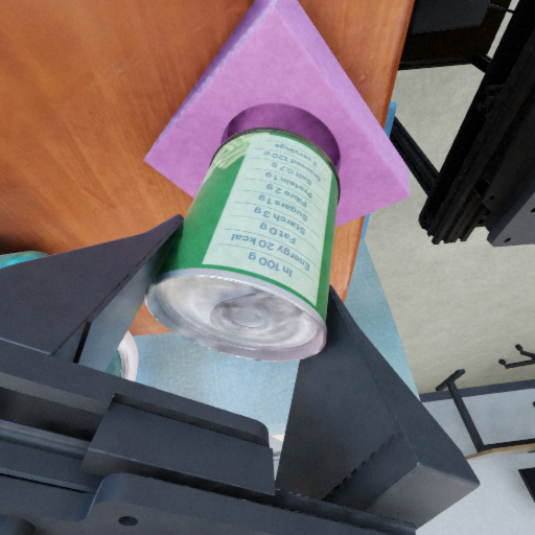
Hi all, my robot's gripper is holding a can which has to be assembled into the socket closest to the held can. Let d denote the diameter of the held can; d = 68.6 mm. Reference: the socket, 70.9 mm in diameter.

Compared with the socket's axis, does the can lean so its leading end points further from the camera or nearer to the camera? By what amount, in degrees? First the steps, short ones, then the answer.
Leading end at [273, 189]
50 mm back along its center line: [251, 265]
If it were straight, that would be at [252, 268]
The difference has a component of 2.4 px nearer to the camera
At about 1.2 px/mm, that's 2.4 / 1.2 = 2.0 mm
Its back end leans asin(2.0 / 50) = 2° that way, so its leading end points further from the camera
So: Further, 2°
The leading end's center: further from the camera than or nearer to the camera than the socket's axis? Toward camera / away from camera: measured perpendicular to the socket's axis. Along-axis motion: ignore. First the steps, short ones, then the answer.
Leading end at [273, 189], socket at [278, 163]
Gap along the axis ≈ 27.6 mm
Pushed straight in, it lands at [282, 155]
Its miss has a component of 8.0 px nearer to the camera
Scale that way ≈ 1.43 px/mm
Offset = 8.0 / 1.43 = 5.6 mm
So: Nearer
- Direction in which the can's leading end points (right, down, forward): [0.20, -0.80, 0.56]
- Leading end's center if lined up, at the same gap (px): [270, 196]
